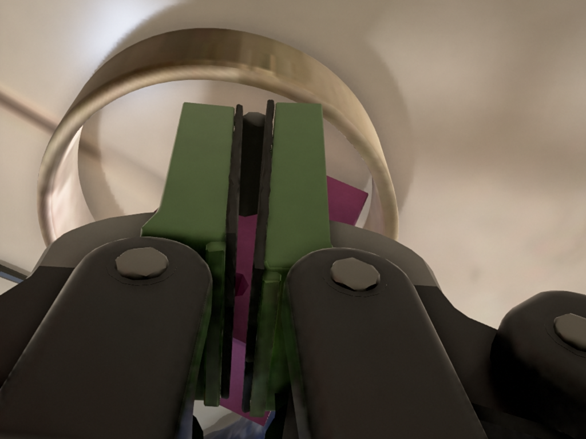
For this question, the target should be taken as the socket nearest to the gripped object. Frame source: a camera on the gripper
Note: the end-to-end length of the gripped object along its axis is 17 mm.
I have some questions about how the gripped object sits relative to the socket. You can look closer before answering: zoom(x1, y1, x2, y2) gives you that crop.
zoom(100, 20, 420, 340)
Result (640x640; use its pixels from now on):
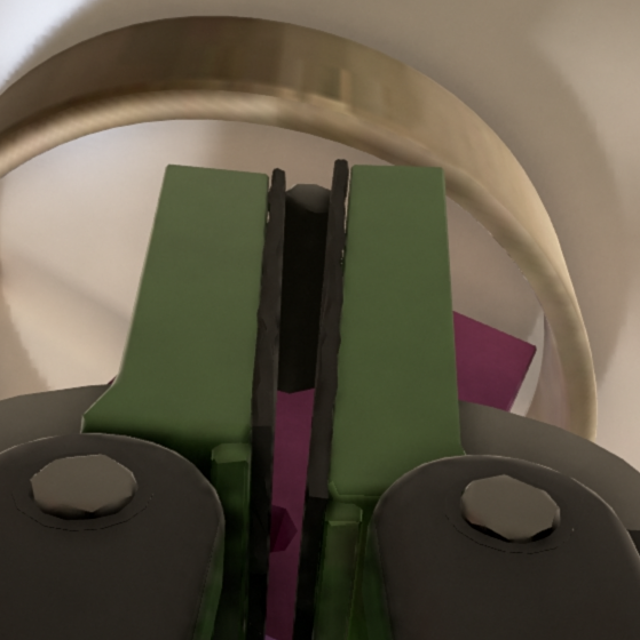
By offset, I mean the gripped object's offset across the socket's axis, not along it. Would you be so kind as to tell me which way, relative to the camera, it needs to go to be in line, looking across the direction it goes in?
Toward the camera
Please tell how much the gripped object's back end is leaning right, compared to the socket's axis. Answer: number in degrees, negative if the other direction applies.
-6
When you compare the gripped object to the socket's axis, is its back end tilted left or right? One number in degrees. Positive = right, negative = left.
-6
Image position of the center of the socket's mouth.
(255, 524)
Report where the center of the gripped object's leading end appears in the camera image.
(288, 375)
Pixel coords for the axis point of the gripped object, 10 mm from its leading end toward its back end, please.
(303, 271)
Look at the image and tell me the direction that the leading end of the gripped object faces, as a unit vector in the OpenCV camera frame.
[-0.17, 0.80, 0.58]
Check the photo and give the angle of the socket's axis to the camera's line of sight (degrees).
47
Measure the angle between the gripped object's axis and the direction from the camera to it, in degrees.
55
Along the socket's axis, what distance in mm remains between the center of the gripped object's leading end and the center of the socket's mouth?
13.6 mm
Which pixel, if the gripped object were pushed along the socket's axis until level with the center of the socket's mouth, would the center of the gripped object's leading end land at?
(255, 493)
